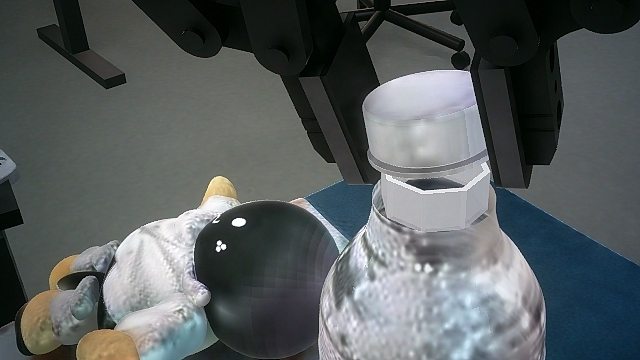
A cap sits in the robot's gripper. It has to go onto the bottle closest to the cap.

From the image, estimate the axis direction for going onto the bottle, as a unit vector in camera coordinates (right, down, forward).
[0.06, 0.84, 0.54]
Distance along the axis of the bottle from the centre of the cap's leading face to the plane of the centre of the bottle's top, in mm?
3.5 mm
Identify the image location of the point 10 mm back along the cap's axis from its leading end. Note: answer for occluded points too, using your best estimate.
[428, 108]
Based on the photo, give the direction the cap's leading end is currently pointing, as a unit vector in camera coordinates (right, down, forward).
[0.19, 0.88, 0.44]
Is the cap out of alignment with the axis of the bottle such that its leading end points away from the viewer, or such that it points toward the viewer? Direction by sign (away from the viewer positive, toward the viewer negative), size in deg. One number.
-5
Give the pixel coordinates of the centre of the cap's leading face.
[434, 147]
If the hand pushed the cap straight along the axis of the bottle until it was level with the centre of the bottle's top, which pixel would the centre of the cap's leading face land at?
[433, 160]
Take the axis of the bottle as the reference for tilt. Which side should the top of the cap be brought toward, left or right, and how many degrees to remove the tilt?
Right, 8°
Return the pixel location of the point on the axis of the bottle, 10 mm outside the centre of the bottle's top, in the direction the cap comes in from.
[435, 126]
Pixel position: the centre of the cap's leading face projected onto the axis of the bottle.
[434, 151]
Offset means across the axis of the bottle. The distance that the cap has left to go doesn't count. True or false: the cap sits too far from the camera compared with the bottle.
True
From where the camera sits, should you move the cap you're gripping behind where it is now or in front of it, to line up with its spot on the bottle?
In front
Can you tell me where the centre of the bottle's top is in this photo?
[434, 164]
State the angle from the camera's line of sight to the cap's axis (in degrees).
65°
